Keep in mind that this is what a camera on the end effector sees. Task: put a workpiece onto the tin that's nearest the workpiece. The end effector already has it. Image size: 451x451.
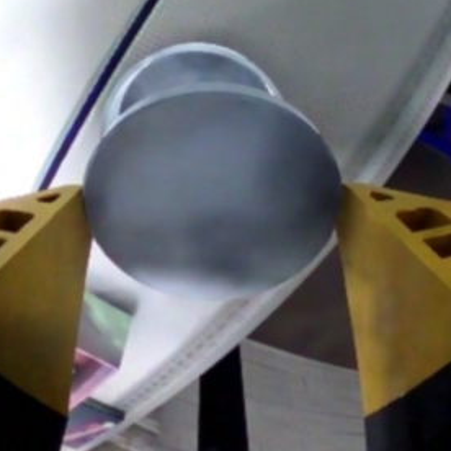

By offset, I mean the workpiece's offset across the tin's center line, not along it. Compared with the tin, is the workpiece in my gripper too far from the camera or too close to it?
It's too far from the camera.
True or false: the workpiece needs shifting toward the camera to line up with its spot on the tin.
True
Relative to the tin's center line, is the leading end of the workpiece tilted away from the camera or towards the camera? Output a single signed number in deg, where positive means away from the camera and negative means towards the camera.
-8
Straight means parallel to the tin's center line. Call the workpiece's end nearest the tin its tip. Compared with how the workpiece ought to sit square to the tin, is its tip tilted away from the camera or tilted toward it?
Toward it
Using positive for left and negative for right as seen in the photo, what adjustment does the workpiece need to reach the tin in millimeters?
+6 mm
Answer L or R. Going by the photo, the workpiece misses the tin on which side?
R
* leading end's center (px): (212, 202)
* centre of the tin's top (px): (194, 143)
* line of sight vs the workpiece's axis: 35 deg
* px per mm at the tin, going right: 3.0
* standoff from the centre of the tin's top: 25 mm
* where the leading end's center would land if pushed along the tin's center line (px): (212, 168)
